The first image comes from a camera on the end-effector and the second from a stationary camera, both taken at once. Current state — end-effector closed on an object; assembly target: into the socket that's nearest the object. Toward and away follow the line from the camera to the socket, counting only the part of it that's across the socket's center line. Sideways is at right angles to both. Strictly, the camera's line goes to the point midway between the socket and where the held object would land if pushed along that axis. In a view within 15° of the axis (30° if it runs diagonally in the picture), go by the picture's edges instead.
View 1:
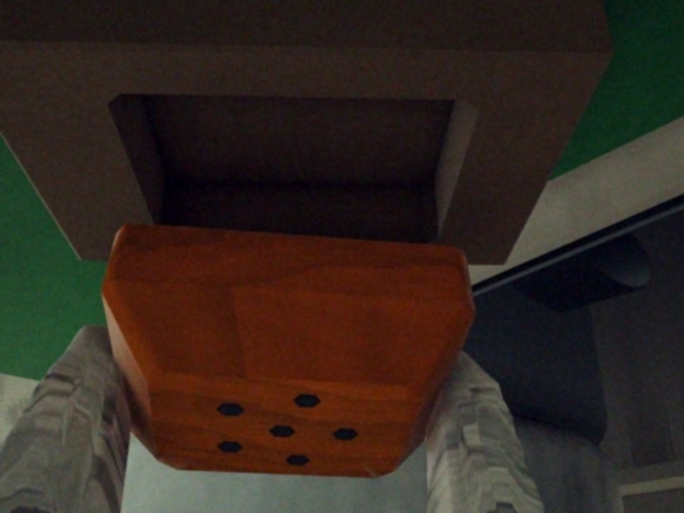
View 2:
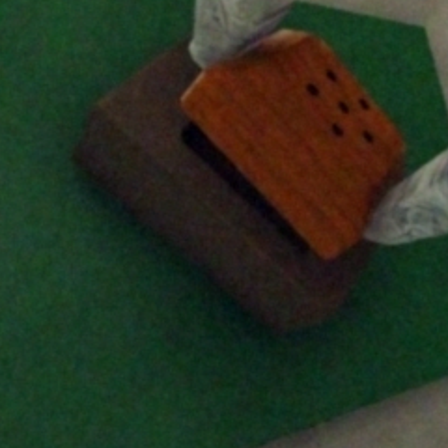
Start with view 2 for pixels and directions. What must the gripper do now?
Tilt the object's rear end 15° closer to the camera, pivoting on its leading end. Turn it 5° counterclockwise, as seen from its rear end. Shift the object 10.5 mm farther from the camera. Then guide it straight in.
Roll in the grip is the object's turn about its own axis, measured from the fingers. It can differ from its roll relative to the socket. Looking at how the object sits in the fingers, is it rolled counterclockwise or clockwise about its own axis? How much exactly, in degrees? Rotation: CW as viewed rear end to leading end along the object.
1° clockwise
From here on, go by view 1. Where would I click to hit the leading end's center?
(287, 311)
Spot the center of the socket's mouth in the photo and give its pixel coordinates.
(297, 181)
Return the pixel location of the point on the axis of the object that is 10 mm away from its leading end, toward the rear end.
(285, 370)
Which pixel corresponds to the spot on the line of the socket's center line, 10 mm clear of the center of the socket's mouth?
(295, 244)
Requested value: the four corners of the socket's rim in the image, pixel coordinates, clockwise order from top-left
(102, 93), (482, 100), (436, 244), (160, 241)
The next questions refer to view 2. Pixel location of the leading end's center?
(290, 155)
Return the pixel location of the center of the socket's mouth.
(287, 157)
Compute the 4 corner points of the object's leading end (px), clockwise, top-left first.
(174, 108), (262, 58), (375, 189), (322, 264)
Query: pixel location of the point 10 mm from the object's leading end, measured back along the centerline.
(317, 131)
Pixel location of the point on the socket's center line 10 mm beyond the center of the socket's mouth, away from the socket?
(305, 142)
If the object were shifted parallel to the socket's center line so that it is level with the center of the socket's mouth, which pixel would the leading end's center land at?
(261, 178)
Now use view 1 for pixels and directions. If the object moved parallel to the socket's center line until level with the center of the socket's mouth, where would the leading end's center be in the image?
(290, 218)
